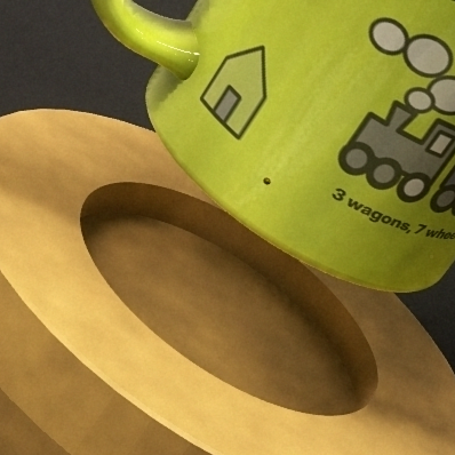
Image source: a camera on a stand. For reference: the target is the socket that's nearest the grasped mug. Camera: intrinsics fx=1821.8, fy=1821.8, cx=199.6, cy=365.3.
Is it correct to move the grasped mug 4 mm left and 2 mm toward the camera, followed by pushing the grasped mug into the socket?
No. That move goes the wrong way. Shift the grasped mug 4 mm right and 2 mm toward the camera. Then slide it straight in.
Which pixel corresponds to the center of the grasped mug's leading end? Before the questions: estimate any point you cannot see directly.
(294, 180)
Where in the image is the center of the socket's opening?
(232, 293)
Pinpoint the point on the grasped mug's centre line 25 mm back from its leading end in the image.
(351, 97)
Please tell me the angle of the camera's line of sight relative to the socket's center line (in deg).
65°
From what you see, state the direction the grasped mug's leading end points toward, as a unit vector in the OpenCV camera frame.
[-0.50, 0.73, 0.46]
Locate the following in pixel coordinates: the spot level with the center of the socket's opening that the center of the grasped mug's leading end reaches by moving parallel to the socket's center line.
(223, 282)
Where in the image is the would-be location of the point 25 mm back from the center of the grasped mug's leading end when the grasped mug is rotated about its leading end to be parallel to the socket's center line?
(352, 97)
